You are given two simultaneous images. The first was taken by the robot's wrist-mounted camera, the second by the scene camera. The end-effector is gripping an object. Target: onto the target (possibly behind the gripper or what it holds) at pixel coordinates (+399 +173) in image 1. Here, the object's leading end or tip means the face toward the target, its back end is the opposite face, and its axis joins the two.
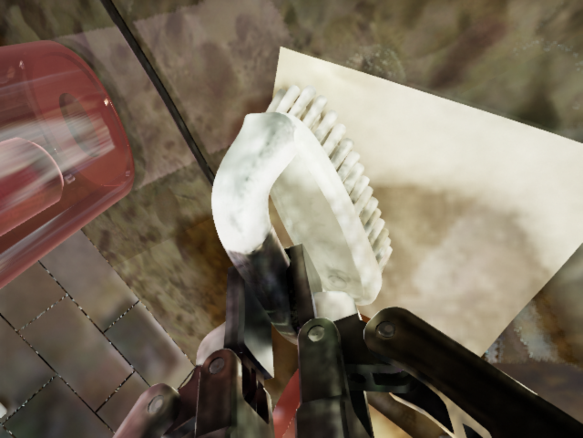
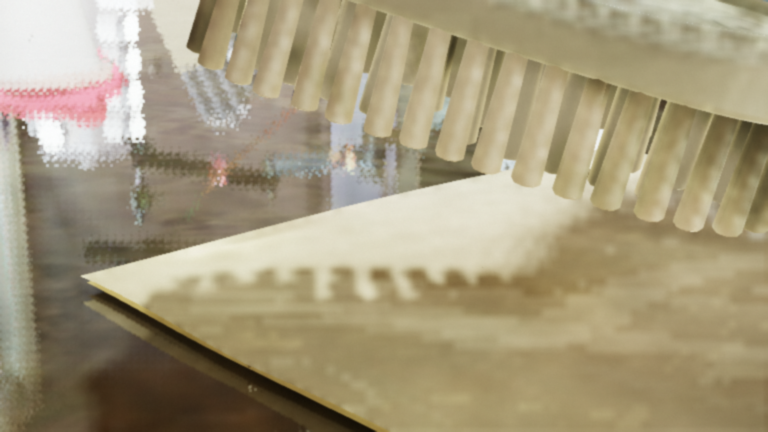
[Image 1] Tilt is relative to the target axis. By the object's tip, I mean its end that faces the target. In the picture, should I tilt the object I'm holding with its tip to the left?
Yes
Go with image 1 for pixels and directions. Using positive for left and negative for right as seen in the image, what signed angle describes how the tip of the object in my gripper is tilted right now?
-5.0°
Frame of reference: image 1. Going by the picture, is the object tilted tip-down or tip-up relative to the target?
tip-up
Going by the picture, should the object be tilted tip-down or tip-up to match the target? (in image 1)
tip-down
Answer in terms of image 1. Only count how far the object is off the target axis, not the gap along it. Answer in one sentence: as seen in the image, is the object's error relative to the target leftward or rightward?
Its error is leftward.
